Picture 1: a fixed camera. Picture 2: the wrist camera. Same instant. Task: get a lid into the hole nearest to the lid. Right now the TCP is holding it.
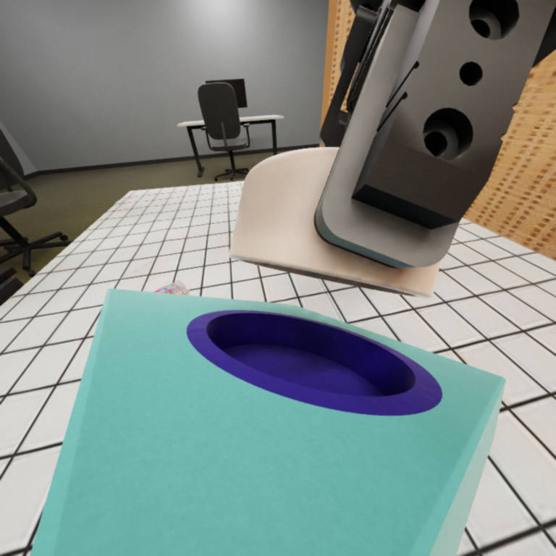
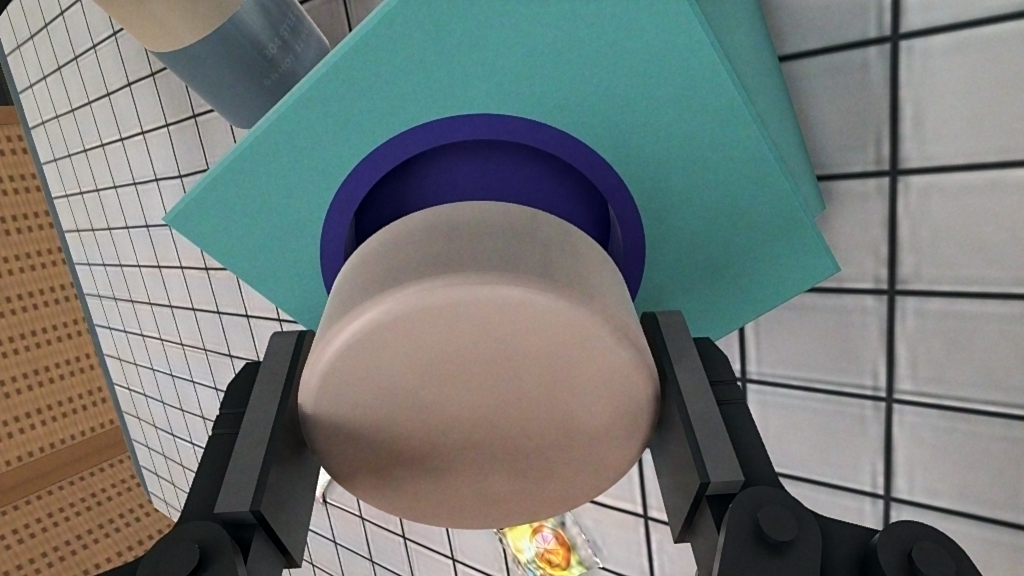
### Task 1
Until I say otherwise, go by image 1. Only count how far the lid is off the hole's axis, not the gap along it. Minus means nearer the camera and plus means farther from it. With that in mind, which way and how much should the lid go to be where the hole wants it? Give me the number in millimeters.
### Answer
+1 mm
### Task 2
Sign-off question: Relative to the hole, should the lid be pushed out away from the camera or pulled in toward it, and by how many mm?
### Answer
Out away from the camera, 1 mm
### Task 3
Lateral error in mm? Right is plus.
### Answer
1 mm
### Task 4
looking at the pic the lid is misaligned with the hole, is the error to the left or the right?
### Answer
to the right
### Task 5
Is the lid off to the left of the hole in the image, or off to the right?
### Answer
It's off to the right.
